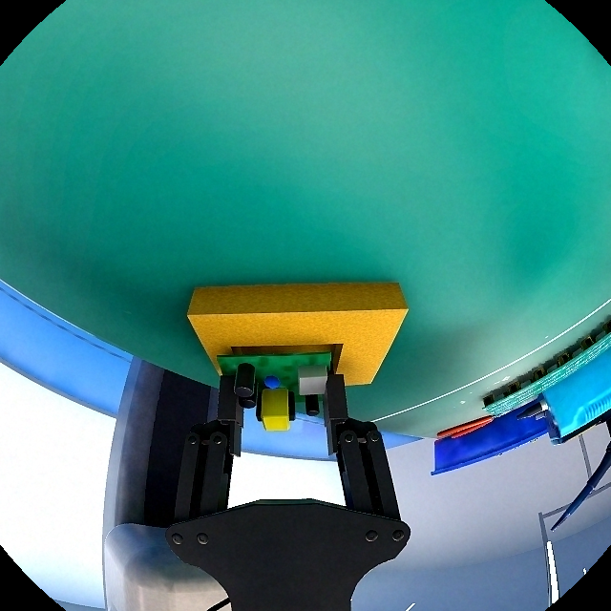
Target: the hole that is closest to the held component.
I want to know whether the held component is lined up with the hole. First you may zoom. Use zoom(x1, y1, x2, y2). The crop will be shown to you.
zoom(180, 260, 420, 500)
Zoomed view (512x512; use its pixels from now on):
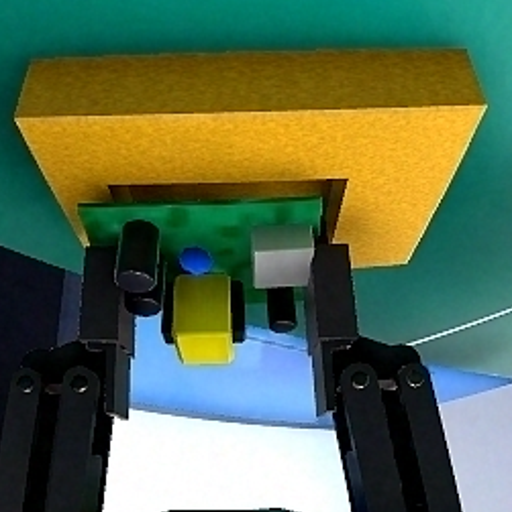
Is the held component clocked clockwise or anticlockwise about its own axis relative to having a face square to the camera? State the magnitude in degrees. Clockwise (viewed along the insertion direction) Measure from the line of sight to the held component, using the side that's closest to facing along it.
anticlockwise, 5 degrees
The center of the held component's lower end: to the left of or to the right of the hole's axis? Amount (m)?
left, 0.0056 m
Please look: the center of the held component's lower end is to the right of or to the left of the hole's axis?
left
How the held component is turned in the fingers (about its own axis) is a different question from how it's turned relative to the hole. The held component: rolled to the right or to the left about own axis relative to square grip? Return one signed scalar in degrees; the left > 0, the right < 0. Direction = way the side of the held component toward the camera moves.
2
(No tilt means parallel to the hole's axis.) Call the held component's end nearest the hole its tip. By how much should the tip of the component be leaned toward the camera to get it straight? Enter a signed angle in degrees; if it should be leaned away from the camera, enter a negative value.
13°
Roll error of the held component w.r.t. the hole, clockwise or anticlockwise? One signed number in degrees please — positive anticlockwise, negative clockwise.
0
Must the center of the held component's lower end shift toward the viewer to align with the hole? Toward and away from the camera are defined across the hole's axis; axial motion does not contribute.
no
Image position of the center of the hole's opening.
(230, 224)
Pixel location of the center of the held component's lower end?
(204, 256)
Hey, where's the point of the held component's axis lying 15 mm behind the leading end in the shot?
(204, 315)
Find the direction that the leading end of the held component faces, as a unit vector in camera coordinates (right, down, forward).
[-0.06, -0.60, 0.80]
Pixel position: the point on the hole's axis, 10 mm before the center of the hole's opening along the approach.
(231, 265)
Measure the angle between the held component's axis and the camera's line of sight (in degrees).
53 degrees
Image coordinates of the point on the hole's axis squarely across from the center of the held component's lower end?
(231, 259)
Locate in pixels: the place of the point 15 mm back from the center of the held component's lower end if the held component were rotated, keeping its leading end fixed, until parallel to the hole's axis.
(204, 321)
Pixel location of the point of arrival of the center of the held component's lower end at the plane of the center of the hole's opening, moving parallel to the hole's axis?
(205, 221)
